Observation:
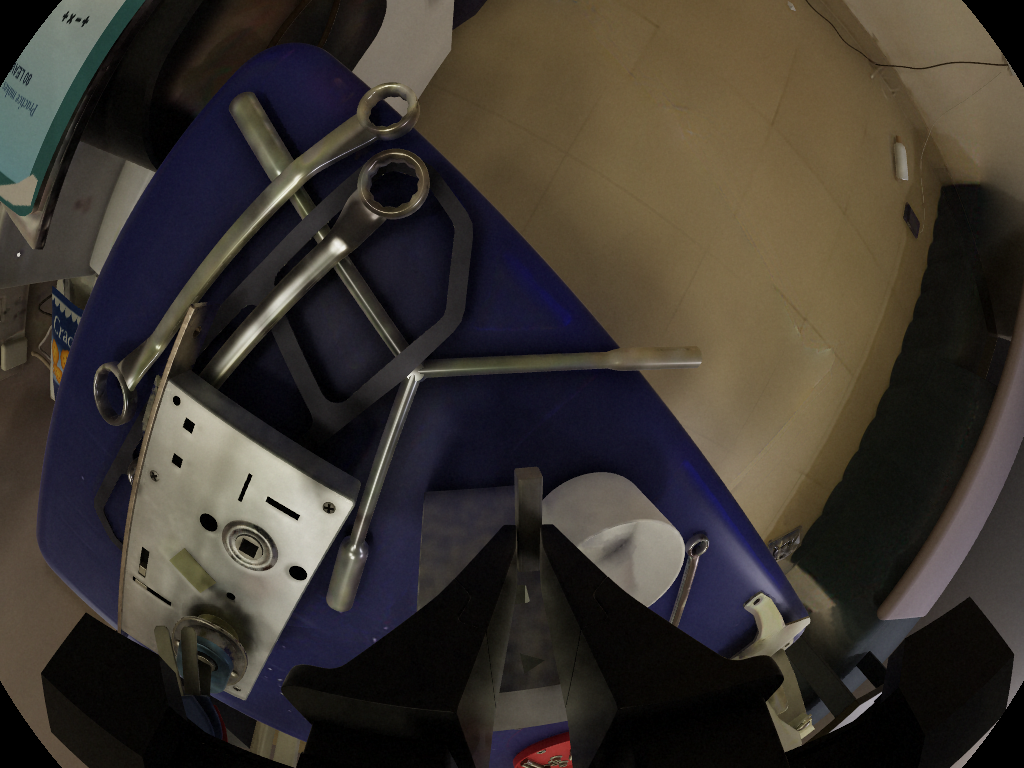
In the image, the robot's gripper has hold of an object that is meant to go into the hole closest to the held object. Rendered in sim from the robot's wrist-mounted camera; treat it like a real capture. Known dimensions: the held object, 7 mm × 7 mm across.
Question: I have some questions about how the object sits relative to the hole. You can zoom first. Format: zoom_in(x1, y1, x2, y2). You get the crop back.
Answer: zoom_in(410, 440, 600, 630)
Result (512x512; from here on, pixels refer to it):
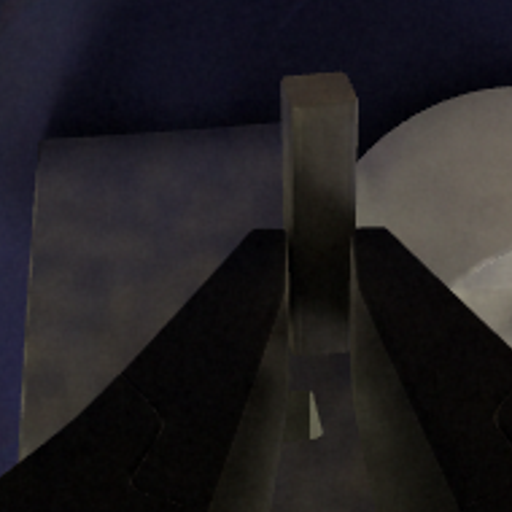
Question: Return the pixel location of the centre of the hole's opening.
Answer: (282, 416)
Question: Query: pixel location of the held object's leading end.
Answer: (318, 337)
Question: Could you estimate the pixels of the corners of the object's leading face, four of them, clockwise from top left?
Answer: (283, 322), (342, 316), (354, 352), (293, 359)
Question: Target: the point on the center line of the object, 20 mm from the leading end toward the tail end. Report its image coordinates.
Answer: (319, 194)
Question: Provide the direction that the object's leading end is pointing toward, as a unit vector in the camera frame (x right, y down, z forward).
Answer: [0.02, 0.97, 0.23]
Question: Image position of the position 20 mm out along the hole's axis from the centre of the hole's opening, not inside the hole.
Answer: (280, 299)
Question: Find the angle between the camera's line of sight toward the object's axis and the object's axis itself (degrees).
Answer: 51
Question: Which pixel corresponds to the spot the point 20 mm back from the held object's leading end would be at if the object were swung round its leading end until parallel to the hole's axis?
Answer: (319, 201)
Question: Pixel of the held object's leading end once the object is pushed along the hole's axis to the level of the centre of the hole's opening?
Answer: (317, 416)
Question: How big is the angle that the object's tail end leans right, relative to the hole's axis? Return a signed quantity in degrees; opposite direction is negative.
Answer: 0
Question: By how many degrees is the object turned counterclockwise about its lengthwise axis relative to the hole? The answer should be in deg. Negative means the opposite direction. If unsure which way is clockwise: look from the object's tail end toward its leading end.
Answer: 0
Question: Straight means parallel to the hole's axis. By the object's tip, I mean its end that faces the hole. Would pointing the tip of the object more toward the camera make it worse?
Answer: Yes
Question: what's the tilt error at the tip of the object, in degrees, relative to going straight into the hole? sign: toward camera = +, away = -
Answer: +4°
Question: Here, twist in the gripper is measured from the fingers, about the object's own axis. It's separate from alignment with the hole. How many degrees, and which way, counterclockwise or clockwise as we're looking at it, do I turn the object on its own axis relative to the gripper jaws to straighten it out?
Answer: 9 degrees clockwise
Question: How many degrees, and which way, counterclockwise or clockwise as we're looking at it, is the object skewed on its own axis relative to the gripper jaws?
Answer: 9 degrees counterclockwise
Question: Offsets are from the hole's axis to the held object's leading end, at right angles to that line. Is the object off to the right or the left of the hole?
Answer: It's off to the right.
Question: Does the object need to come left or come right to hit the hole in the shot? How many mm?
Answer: Left, 4.3 mm
